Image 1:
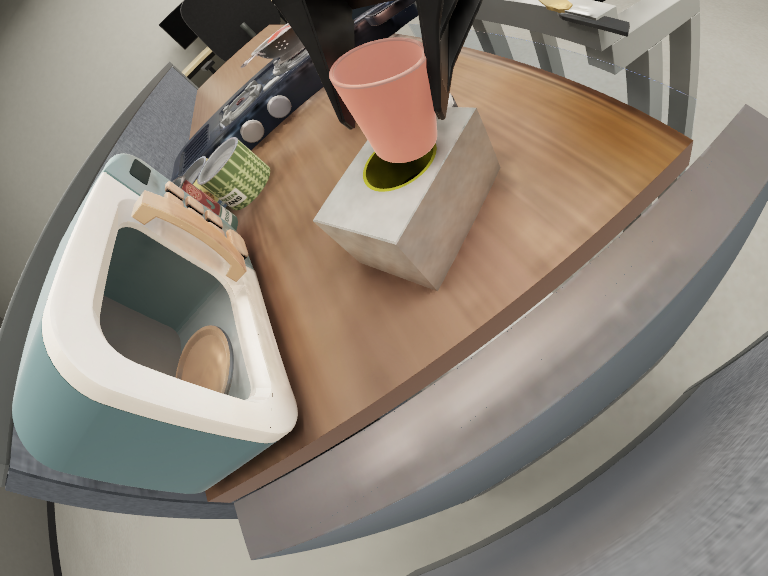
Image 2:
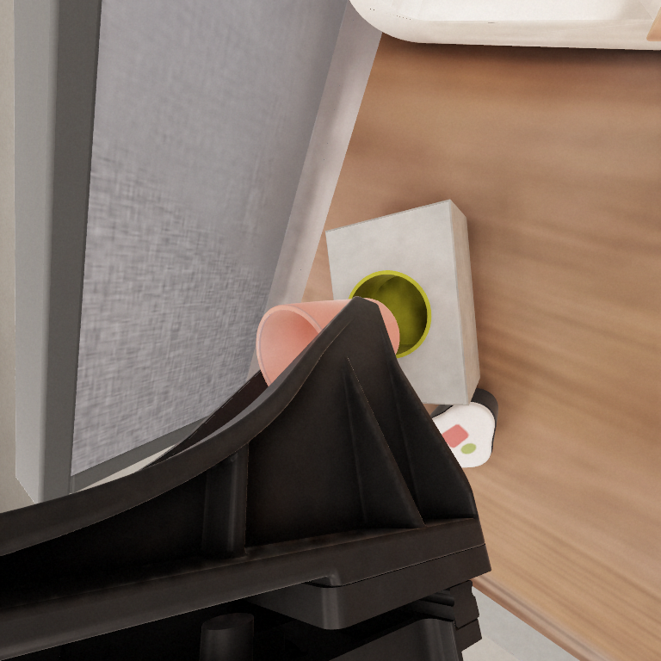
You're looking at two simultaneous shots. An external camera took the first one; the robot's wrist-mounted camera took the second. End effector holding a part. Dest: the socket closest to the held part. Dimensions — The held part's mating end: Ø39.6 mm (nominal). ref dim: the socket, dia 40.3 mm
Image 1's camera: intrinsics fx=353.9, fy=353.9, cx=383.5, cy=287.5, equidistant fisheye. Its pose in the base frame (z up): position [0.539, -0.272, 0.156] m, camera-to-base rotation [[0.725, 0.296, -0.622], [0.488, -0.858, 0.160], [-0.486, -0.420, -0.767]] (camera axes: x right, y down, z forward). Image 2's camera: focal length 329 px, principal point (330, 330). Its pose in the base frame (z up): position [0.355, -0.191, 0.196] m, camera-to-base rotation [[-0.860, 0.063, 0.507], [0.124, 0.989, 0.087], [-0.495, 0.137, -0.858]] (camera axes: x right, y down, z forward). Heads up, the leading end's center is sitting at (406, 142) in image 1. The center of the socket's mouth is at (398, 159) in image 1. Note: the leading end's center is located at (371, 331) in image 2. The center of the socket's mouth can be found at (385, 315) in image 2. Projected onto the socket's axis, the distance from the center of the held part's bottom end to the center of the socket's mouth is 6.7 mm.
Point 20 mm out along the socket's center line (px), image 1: (379, 133)
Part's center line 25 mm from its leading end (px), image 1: (393, 105)
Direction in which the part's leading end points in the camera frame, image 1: [0.27, 0.41, 0.87]
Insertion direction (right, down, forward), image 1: [0.49, 0.42, 0.77]
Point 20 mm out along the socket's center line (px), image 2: (369, 320)
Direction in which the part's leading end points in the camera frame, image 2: [0.66, -0.23, 0.72]
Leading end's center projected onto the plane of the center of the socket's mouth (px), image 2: (376, 329)
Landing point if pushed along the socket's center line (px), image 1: (411, 151)

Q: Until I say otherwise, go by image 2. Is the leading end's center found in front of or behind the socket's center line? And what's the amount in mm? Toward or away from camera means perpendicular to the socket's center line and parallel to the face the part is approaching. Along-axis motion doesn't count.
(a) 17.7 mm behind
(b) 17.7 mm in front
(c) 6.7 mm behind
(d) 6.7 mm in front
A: c

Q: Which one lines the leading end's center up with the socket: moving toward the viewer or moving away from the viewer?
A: Toward

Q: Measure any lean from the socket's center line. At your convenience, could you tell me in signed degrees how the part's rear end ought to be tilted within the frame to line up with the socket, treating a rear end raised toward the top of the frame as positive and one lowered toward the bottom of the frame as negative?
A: +1.8°

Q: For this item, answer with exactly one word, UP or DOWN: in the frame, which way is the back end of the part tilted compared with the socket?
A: DOWN

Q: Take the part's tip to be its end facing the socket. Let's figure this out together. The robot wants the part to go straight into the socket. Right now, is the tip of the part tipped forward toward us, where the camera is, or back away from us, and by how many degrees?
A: Forward toward us, 13.5 degrees.
